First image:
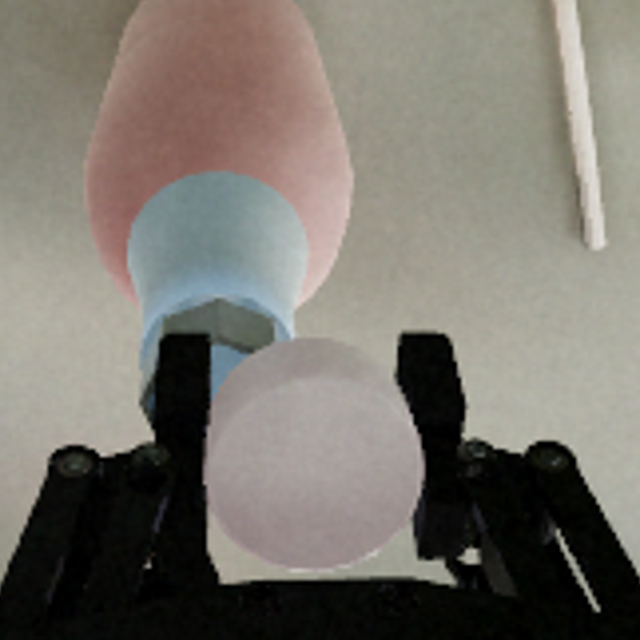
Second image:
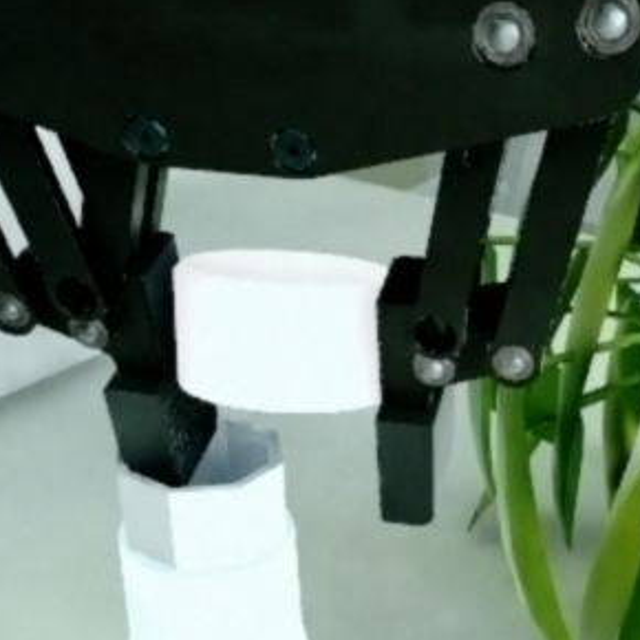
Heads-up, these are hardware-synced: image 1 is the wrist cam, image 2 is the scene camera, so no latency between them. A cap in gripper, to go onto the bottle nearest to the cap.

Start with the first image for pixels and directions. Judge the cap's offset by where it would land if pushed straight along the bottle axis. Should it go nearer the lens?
No
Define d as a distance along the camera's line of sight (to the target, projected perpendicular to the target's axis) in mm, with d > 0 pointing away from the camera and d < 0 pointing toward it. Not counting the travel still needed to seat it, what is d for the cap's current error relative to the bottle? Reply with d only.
-1
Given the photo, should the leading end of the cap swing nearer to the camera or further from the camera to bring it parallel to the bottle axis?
nearer
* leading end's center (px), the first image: (308, 433)
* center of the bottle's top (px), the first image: (218, 405)
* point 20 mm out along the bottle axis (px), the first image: (218, 478)
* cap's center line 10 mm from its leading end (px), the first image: (312, 460)
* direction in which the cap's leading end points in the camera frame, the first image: [-0.04, -0.18, 0.98]
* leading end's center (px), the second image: (289, 383)
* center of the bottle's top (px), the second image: (199, 451)
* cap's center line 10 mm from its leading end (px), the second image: (289, 311)
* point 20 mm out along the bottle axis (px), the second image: (187, 320)
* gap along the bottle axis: 12 mm
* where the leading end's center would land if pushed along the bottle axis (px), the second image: (292, 455)
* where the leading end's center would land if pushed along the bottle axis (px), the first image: (303, 393)
